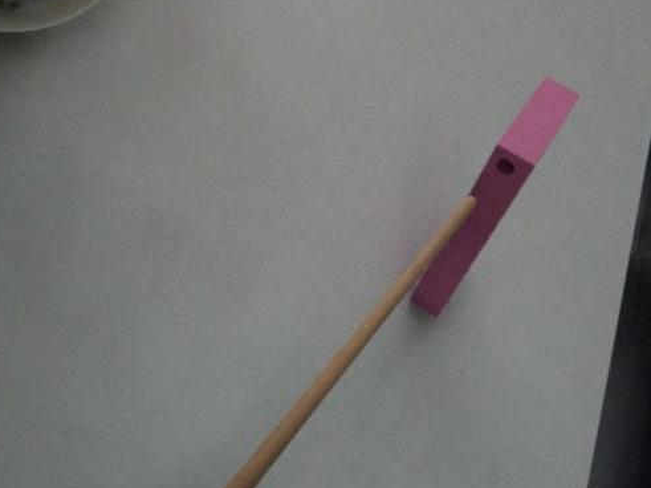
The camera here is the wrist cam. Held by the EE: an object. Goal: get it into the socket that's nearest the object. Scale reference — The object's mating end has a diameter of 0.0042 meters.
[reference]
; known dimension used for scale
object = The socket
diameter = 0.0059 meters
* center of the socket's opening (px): (505, 167)
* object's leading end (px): (472, 199)
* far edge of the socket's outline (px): (501, 173)
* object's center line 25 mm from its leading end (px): (427, 254)
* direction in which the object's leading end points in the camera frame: [0.61, -0.70, 0.37]
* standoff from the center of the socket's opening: 16.8 mm
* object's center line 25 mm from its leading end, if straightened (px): (437, 248)
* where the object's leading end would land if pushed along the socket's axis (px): (494, 168)
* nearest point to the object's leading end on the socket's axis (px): (484, 197)

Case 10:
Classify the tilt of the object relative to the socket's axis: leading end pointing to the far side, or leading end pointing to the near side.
near side

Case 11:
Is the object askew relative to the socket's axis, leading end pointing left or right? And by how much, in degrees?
3° right

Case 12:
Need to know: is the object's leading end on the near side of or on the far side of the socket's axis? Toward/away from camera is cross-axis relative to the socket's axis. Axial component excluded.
far side

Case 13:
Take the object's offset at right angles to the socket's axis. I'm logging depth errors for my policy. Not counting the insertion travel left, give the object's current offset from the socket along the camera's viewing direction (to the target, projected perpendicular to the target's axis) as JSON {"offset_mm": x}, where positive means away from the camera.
{"offset_mm": 3.0}
